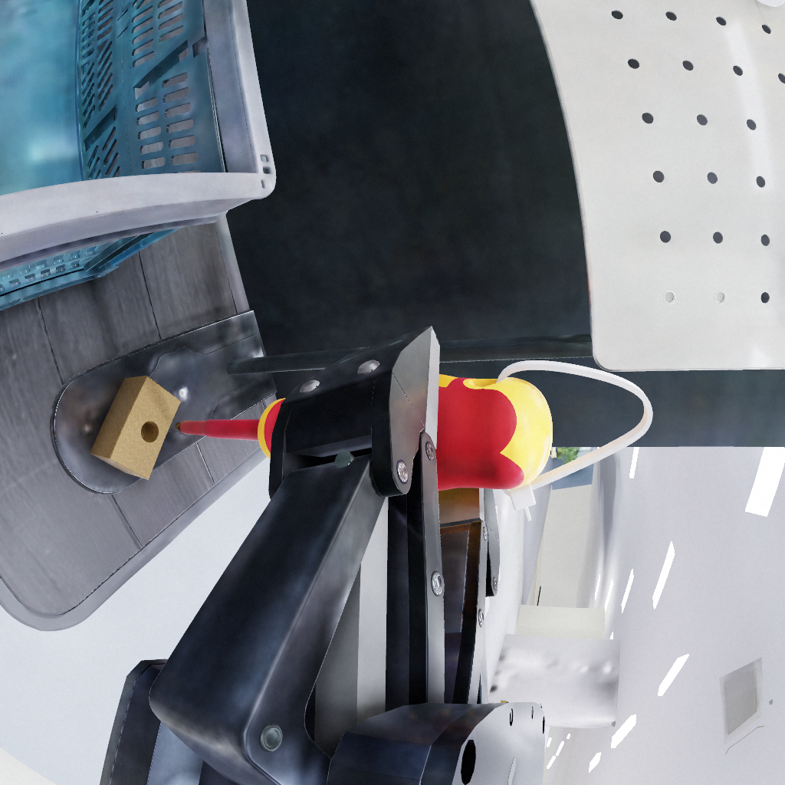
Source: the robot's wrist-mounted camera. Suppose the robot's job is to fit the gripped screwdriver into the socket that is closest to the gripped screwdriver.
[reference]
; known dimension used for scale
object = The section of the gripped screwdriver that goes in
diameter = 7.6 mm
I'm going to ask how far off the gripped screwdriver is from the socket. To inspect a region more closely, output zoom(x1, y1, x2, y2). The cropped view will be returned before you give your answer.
zoom(130, 360, 240, 470)
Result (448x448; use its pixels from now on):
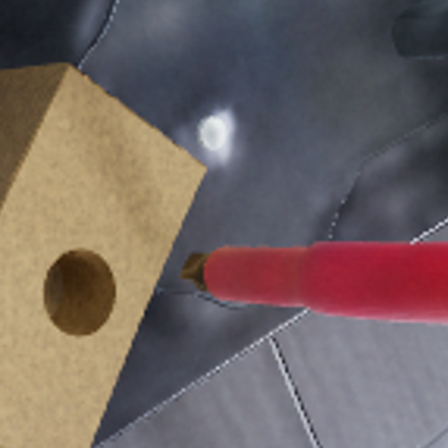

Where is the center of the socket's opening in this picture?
(79, 292)

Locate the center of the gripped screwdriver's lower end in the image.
(184, 271)

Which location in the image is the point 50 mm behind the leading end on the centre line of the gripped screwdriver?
(337, 281)

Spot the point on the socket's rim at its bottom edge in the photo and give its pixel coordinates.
(77, 337)

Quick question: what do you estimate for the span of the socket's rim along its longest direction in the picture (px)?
88 px

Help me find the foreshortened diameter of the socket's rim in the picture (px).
72 px

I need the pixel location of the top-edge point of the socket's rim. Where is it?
(82, 247)

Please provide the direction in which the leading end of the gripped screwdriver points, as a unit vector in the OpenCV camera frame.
[-0.81, 0.05, 0.58]

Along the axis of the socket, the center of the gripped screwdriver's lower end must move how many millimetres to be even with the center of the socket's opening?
5 mm

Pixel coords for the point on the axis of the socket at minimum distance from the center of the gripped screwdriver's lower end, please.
(96, 294)

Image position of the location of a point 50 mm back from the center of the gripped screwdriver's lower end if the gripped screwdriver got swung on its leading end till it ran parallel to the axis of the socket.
(399, 286)

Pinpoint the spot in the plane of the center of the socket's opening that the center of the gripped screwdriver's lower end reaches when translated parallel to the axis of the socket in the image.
(167, 270)

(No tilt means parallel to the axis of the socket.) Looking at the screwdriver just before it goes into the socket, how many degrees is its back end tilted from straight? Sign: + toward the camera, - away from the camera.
+11°

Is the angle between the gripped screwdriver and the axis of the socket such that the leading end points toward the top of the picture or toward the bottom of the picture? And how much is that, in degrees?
0°

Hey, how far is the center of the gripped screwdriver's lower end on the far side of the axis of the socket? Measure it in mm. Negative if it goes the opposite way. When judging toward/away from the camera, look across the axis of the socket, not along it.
15

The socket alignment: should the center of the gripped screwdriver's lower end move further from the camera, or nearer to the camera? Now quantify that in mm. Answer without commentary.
nearer, 15 mm

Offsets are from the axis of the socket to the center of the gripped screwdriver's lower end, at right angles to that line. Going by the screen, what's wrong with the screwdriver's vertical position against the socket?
It's high

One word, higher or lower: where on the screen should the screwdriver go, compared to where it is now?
lower
